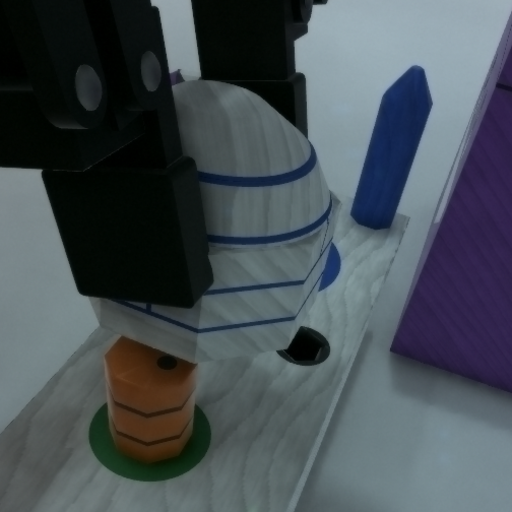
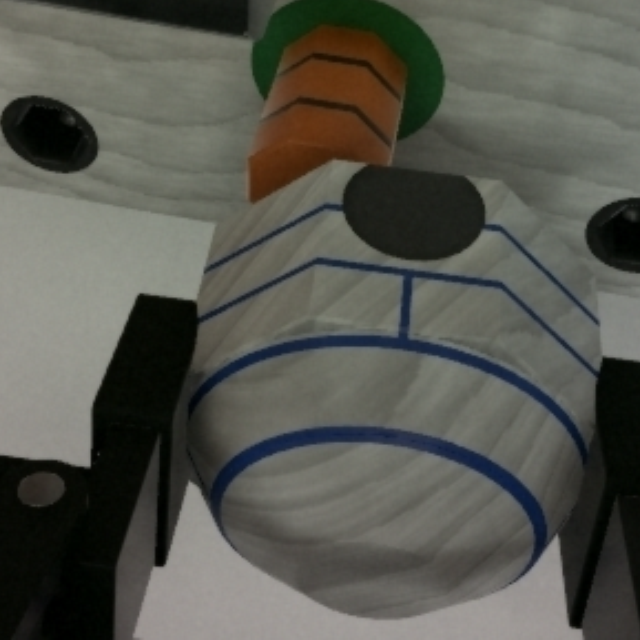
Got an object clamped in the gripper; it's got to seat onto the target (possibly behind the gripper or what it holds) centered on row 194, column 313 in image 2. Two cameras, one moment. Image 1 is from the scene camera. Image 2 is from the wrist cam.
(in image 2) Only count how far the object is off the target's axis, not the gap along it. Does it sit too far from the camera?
Yes.
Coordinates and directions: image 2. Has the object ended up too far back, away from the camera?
Yes
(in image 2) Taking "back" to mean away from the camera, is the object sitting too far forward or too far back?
too far back
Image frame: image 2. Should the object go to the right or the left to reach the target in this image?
The left
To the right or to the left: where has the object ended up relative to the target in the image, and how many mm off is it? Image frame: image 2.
To the right, 10.9 mm
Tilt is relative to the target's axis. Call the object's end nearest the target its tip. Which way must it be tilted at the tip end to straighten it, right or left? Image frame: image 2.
right
